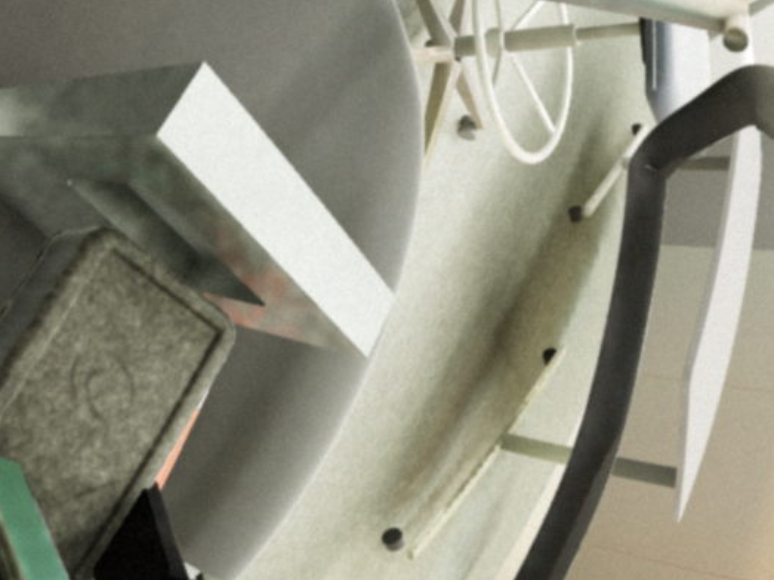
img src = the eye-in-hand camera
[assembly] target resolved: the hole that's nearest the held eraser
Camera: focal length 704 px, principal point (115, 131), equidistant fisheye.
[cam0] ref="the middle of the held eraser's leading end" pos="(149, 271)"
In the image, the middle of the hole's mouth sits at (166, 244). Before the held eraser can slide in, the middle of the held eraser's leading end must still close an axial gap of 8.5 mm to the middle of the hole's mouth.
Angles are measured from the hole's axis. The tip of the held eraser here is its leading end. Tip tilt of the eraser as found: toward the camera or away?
As found, the tip is tilted 2° away from the camera.
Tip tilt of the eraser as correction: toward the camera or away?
As correction, the tip should be tilted 2° toward the camera.
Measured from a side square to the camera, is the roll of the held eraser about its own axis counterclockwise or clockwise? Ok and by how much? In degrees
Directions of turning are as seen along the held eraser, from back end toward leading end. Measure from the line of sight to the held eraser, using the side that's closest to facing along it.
clockwise, 25°
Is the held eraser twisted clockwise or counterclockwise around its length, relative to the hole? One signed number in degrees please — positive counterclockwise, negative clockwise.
11
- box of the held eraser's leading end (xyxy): [62, 220, 240, 318]
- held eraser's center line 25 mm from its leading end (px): (100, 352)
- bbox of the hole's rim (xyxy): [61, 177, 270, 309]
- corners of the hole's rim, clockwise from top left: (61, 177), (143, 185), (270, 309), (183, 287)
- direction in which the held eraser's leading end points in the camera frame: [0.51, -0.77, 0.39]
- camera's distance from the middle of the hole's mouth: 18.8 cm
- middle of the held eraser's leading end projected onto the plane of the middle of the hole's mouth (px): (165, 245)
